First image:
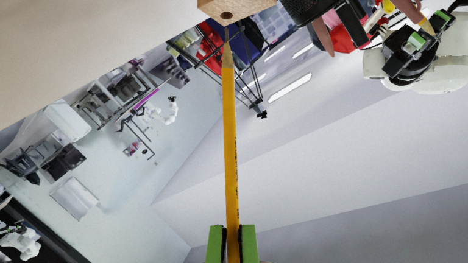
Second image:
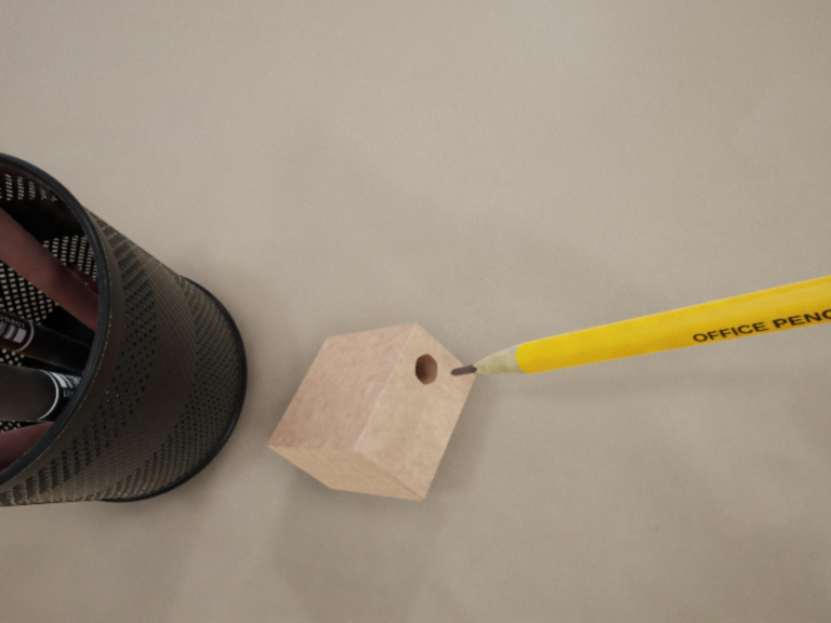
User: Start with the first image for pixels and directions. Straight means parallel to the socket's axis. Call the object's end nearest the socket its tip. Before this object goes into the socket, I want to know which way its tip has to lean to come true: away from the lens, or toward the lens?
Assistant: Away from the lens
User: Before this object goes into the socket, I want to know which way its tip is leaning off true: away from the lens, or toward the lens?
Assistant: Toward the lens
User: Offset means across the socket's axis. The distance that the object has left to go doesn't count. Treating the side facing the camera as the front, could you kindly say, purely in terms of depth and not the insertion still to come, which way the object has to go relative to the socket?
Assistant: Toward the back
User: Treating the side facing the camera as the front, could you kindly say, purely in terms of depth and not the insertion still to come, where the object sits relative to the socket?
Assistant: In front of it
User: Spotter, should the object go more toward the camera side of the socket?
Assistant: No
